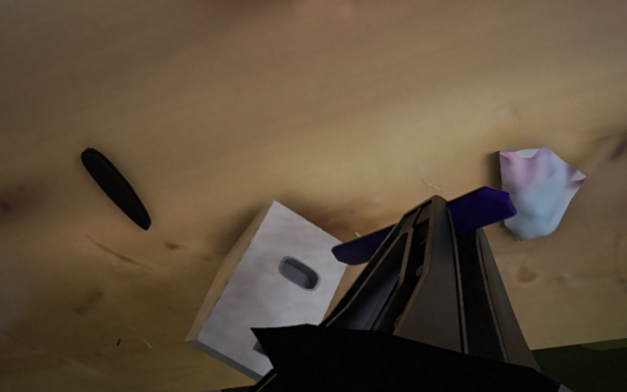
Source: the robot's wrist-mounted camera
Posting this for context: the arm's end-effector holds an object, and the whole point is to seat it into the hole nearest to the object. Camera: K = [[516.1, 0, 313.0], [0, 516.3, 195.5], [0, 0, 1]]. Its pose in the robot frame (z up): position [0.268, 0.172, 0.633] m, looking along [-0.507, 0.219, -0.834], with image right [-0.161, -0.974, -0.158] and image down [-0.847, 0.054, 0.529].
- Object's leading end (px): [340, 257]
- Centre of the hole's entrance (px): [299, 273]
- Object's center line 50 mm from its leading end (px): [429, 226]
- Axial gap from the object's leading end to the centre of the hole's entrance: 33.8 mm
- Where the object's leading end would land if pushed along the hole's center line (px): [306, 272]
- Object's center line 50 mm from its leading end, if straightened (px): [417, 224]

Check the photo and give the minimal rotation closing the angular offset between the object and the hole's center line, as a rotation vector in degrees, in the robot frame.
[-3, 0, 4]

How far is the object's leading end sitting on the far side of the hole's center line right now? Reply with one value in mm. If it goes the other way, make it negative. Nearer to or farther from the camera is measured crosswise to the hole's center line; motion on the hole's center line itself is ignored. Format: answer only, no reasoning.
2.8

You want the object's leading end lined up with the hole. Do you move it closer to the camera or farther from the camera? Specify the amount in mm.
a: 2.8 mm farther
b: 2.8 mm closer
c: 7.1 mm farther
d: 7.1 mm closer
b

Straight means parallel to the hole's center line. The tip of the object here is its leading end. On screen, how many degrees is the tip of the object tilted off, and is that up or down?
2°, up

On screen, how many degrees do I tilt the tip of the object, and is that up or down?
2°, down

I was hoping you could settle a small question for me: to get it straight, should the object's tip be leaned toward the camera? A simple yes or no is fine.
No

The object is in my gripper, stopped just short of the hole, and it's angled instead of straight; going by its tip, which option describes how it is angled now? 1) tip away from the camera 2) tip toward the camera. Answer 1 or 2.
2

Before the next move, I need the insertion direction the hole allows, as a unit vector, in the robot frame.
[-0.63, 0.57, -0.53]
